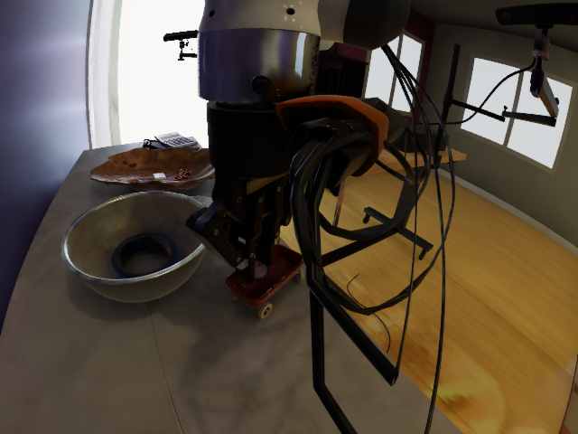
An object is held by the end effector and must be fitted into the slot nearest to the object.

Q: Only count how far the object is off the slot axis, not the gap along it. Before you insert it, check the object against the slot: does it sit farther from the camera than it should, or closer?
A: Closer
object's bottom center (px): (254,269)
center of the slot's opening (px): (268,268)
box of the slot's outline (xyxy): [225, 243, 305, 300]
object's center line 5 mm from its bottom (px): (254,266)
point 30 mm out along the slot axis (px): (269,247)
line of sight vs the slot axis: 49.2 degrees
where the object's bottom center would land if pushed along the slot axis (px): (254,274)
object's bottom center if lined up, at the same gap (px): (268,264)
